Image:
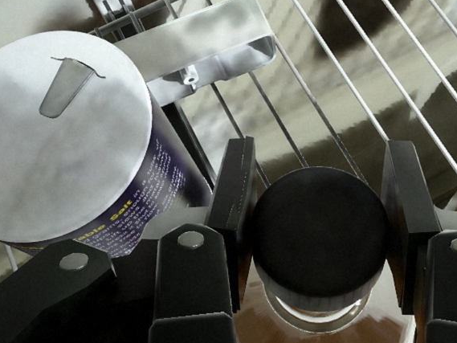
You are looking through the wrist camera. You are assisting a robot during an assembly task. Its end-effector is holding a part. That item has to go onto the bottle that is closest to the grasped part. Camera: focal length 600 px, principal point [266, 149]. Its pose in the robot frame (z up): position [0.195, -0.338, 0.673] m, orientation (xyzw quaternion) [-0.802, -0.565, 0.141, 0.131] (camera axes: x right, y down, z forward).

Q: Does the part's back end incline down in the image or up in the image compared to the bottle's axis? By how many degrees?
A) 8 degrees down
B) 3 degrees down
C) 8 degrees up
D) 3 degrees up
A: C
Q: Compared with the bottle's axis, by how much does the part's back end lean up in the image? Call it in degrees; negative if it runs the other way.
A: 8
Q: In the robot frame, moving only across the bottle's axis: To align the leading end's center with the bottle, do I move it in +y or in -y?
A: -y
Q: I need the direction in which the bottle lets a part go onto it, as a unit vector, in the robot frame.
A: [0.00, 0.00, -1.00]
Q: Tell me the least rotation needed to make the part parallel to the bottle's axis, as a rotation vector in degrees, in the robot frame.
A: [4, 7, 0]
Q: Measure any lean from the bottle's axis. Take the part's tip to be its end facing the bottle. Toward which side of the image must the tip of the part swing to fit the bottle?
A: Right
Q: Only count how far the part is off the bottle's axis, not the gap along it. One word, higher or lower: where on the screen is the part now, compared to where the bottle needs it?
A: higher
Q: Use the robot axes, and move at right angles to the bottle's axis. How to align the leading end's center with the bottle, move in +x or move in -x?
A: +x
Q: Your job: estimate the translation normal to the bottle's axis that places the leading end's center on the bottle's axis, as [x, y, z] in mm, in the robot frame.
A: [1.9, -0.9, 0.0]
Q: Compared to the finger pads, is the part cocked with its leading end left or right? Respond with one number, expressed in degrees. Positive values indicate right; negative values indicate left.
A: 0
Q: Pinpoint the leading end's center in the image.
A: [318, 245]
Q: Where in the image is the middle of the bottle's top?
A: [317, 266]
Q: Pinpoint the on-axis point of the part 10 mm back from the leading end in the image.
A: [319, 229]
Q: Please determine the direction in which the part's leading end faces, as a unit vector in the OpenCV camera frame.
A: [0.05, 0.50, 0.87]
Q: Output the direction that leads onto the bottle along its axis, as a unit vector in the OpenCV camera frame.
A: [0.08, 0.37, 0.93]
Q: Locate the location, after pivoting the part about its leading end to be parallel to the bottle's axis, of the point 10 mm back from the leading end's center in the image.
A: [318, 235]
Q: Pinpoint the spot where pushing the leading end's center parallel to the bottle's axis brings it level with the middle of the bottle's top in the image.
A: [318, 258]
